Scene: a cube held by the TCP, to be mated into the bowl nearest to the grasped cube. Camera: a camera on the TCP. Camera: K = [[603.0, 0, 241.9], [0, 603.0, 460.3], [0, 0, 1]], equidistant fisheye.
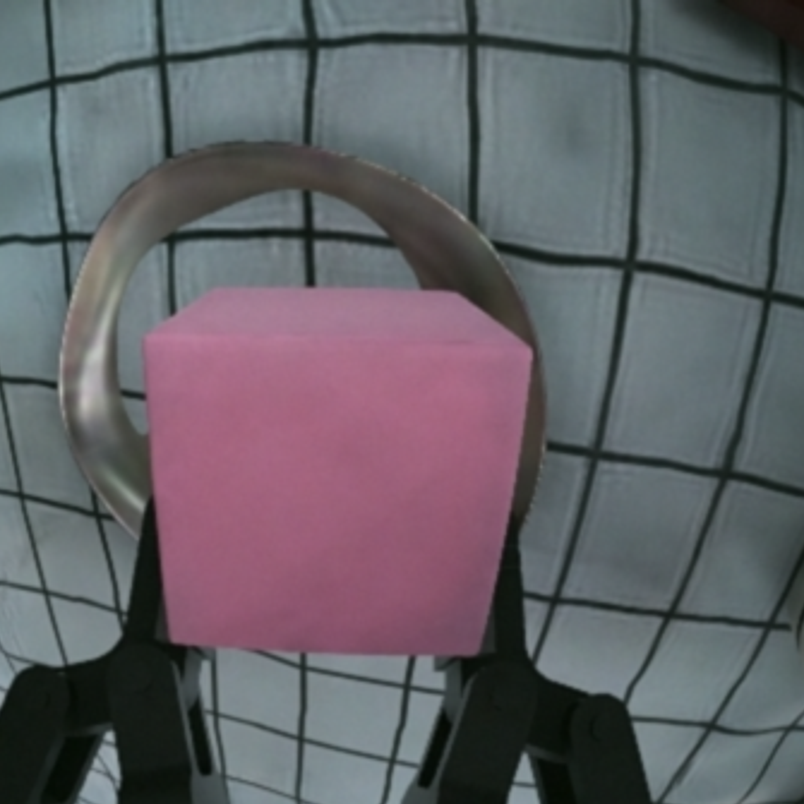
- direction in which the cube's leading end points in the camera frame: [0.15, -0.39, 0.91]
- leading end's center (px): [334, 404]
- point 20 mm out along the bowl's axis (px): [240, 450]
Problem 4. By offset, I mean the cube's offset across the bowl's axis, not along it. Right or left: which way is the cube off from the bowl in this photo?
It's off to the right.
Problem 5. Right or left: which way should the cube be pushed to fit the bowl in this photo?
It should be pushed to the left.
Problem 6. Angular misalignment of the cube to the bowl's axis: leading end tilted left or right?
left
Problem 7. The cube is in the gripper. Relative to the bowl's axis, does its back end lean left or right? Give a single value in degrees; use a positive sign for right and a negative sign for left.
13
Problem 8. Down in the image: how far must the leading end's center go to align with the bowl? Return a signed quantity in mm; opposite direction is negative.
13
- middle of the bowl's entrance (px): [269, 417]
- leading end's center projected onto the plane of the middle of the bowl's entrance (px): [350, 380]
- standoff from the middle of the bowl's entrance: 16 mm
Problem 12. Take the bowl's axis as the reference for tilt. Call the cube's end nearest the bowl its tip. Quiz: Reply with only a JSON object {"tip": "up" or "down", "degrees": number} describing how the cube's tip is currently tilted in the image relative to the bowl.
{"tip": "down", "degrees": 5}
